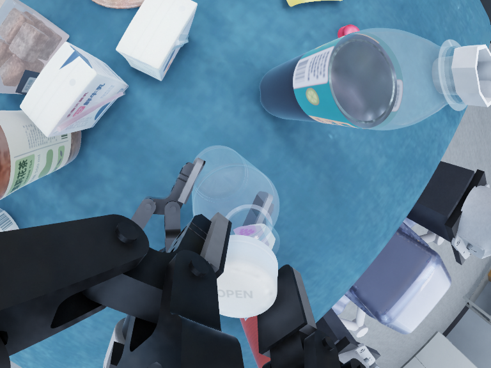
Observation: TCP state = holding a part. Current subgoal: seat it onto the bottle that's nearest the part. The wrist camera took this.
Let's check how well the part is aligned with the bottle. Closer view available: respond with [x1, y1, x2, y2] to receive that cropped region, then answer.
[150, 180, 290, 320]
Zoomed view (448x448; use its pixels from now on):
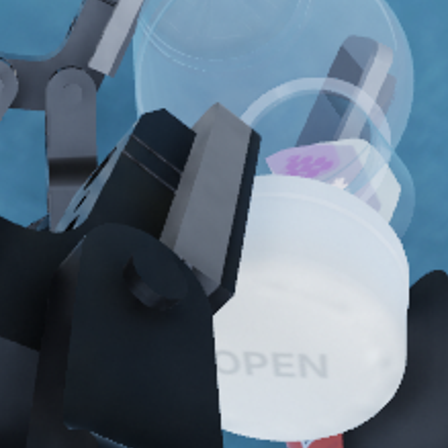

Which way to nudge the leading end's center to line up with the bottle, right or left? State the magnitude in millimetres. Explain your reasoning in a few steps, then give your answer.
Leading end at (285, 275), bottle at (312, 160)
Gap along the axis ≈ 35.4 mm
Pushed straight on, it lands at (245, 161)
Its miss has a component of 62.0 px left
Scale that way ≈ 5.69 px/mm
Offset = 62.0 / 5.69 = 10.9 mm
Answer: 10.9 mm right

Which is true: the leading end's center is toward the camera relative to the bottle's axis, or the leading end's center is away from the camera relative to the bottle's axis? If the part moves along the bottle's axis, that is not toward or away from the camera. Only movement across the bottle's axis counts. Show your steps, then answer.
Leading end at (285, 275), bottle at (312, 160)
Gap along the axis ≈ 35.4 mm
Pushed straight on, it lands at (245, 161)
Its miss has a component of 25.2 px toward the camera
Scale that way ≈ 4.98 px/mm
Offset = 25.2 / 4.98 = 5.1 mm
Answer: toward

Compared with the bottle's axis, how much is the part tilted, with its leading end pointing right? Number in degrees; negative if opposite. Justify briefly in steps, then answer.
Leading end at (285, 275)
10 mm back along its center line: (276, 325)
If it were straight, that would be at (301, 319)
The difference has a component of 25.7 px left
At about 7.93 px/mm, that's 25.7 / 7.93 = 3.2 mm
Its rear end leans asin(3.2 / 10) = 19° that way, so its leading end points right
Answer: 19
